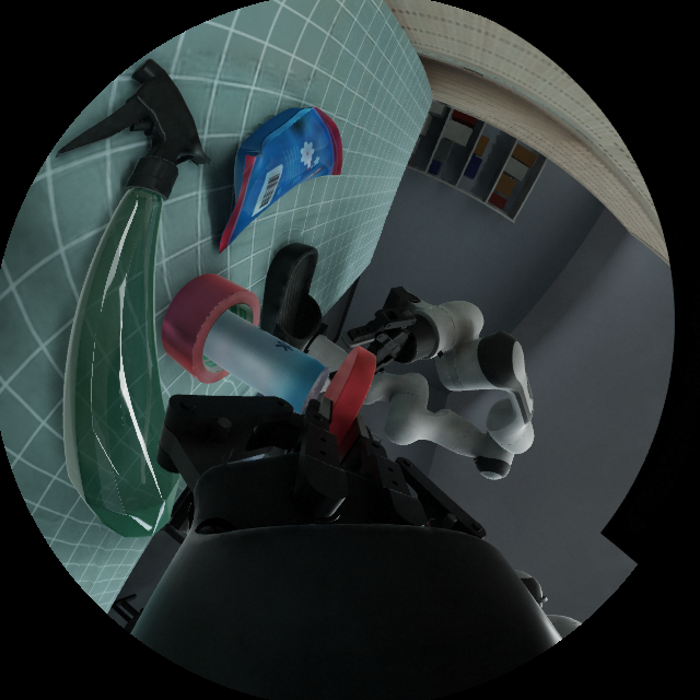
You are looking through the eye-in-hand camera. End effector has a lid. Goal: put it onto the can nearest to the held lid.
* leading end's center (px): (327, 399)
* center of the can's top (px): (316, 392)
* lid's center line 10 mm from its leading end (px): (338, 404)
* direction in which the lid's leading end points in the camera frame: [-0.87, -0.49, -0.10]
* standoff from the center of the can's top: 0.0125 m
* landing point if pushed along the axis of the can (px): (313, 391)
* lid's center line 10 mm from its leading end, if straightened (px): (338, 405)
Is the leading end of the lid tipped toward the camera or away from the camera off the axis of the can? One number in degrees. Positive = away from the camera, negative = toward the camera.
-10.3
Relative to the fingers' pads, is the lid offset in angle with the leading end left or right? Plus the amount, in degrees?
89.2° left
